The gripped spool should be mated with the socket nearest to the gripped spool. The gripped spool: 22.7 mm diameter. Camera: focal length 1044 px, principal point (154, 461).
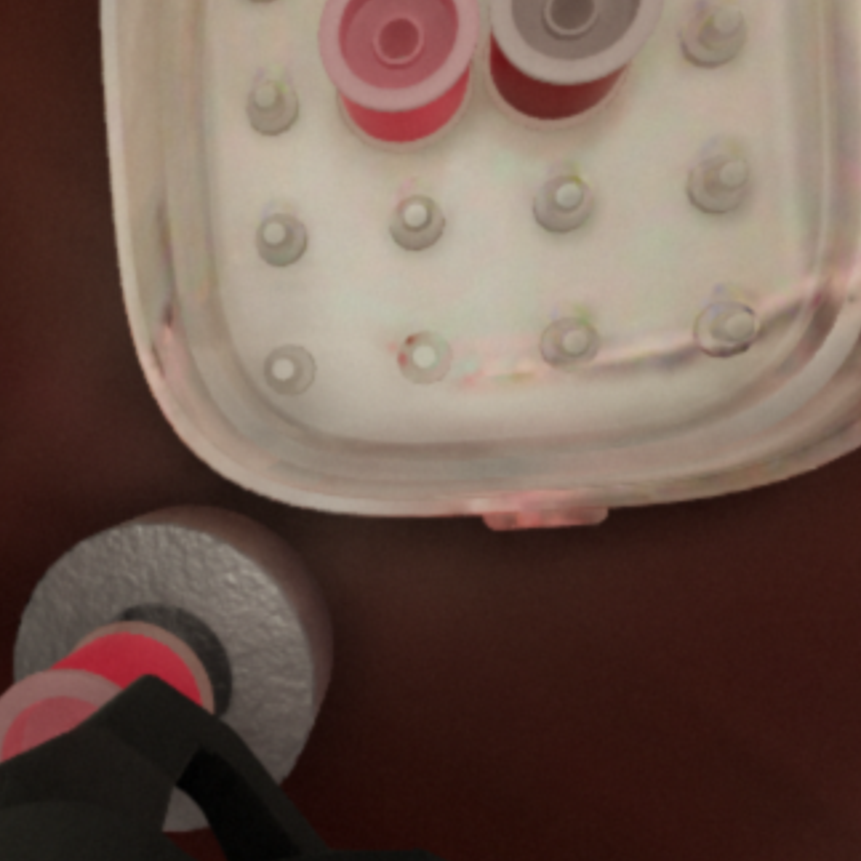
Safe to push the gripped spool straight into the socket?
No. Shift the gripped spool 3 mm to the left and 3 mm toward the bottom of the picture. Then guide it straight in.
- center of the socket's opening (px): (157, 678)
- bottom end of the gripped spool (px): (136, 699)
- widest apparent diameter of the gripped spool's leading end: 164 px
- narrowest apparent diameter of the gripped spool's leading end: 150 px
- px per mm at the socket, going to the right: 6.0
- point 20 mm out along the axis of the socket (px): (120, 714)
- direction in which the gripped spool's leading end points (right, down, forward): [0.27, -0.06, 0.96]
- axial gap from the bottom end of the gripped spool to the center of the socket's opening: 22 mm
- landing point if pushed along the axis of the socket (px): (174, 662)
